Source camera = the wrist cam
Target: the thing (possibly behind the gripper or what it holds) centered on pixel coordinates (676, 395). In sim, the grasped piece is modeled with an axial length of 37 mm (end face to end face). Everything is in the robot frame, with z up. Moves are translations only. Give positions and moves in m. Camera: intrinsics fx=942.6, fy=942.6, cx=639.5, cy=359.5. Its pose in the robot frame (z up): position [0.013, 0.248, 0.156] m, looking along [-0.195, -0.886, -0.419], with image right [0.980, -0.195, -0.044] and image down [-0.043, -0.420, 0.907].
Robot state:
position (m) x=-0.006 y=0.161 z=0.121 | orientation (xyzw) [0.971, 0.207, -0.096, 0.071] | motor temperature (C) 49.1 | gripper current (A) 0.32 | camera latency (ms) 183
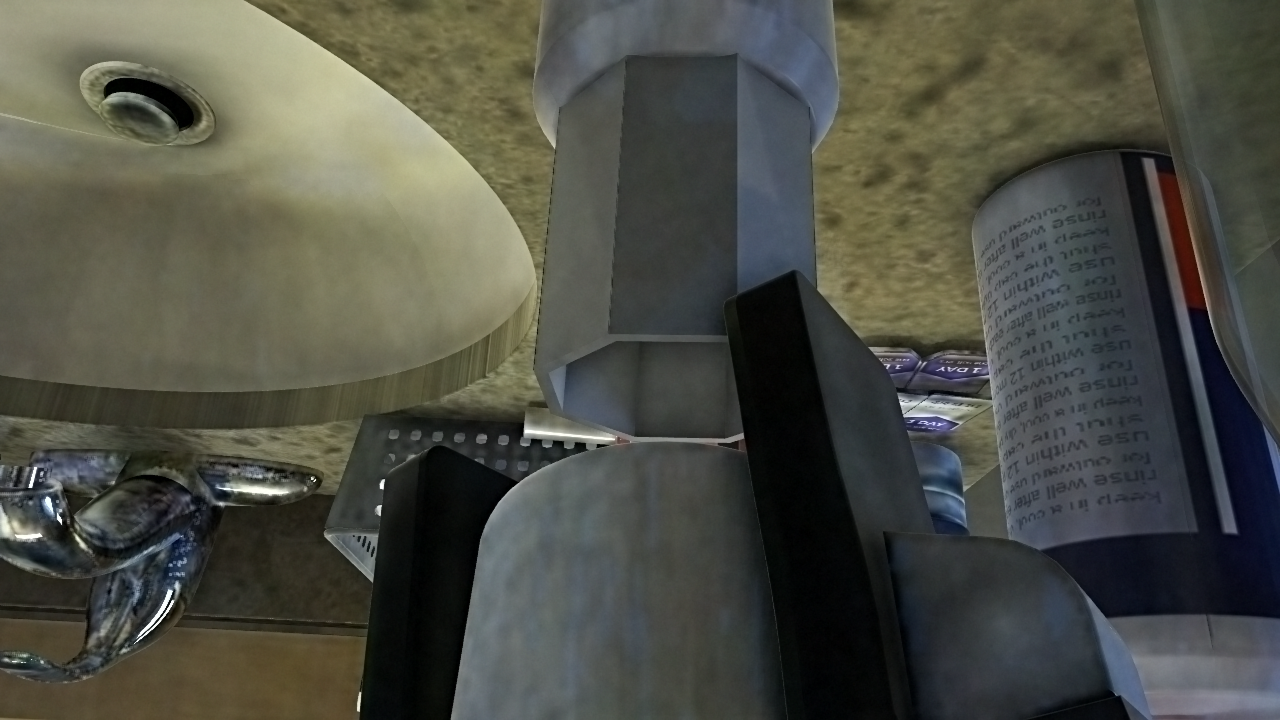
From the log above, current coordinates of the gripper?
x=-0.006 y=0.161 z=0.121
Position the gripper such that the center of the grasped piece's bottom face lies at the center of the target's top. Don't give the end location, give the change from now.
x=0.000 y=0.000 z=-0.016
